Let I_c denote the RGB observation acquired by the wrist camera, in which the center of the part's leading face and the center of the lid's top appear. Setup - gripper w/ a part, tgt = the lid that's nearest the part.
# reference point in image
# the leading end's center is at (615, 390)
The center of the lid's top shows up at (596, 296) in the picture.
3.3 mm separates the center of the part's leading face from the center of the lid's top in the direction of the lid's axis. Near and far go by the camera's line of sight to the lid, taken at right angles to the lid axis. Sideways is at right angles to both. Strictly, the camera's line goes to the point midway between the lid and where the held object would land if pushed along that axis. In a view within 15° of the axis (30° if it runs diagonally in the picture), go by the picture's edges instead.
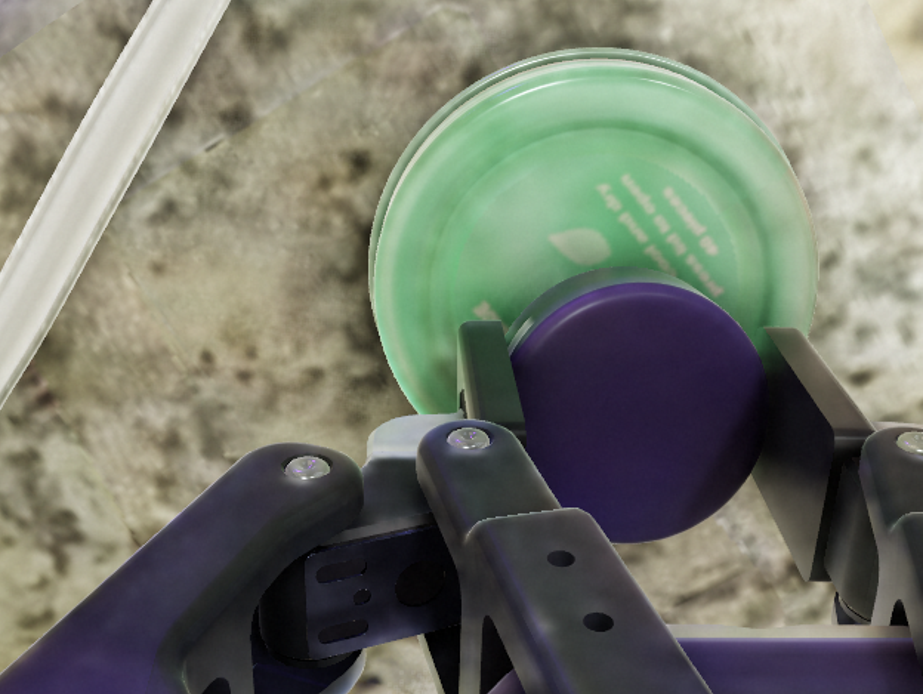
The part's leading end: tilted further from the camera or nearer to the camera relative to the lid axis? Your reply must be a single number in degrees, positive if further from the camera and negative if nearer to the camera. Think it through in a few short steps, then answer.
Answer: If it were straight, the part would be seen about 24° from end-on
It's seen about 21° from end-on
Its rear end leans 24 - 21 = 3° nearer to the camera, so its leading end points further from the camera
=> 3

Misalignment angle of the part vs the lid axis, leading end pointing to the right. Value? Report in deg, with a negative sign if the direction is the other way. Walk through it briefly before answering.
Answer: Leading end at (615, 390)
10 mm back along its center line: (629, 410)
If it were straight, that would be at (624, 416)
The difference has a component of 6.8 px to the right
At about 6.81 px/mm, that's 6.8 / 6.81 = 1.0 mm
Its rear end leans asin(1.0 / 10) = 6° that way, so its leading end points to the left
=> -6

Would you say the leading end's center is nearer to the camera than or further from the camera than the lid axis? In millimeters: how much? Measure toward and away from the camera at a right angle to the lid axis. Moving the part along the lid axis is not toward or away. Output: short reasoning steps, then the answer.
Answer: Leading end at (615, 390), lid at (596, 296)
Gap along the axis ≈ 3.3 mm
Pushed straight on, it lands at (613, 382)
Its miss has a component of 86.8 px further from the camera
Scale that way ≈ 5.93 px/mm
Offset = 86.8 / 5.93 = 14.6 mm
=> 14.6 mm further

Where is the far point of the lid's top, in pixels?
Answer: (662, 482)

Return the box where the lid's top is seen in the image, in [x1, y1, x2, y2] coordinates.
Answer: [375, 69, 819, 494]

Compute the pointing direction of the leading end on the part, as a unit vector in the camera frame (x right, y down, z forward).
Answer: [-0.06, -0.26, 0.96]

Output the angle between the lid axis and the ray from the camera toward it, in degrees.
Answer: 19
